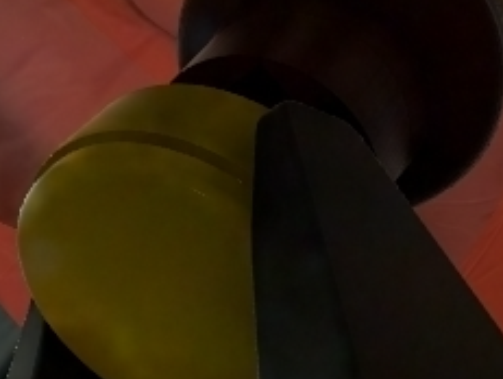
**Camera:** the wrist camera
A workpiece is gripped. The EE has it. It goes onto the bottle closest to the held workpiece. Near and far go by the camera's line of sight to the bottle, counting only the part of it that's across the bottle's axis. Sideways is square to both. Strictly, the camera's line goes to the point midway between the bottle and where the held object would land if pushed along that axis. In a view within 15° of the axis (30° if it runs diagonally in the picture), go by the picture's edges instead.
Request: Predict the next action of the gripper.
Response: Move the workpiece 3.4 mm toward the camera. Then guide it straight on.

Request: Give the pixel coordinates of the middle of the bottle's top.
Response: [259, 169]

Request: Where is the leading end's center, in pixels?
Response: [216, 230]

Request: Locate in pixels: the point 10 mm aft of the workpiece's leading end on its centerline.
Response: [179, 282]

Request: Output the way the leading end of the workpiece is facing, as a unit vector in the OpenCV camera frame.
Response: [0.44, -0.60, 0.67]

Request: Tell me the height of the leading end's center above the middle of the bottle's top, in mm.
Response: 9.7 mm

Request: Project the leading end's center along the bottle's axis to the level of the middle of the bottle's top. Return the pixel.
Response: [248, 186]

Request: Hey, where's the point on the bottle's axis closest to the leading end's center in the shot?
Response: [227, 213]
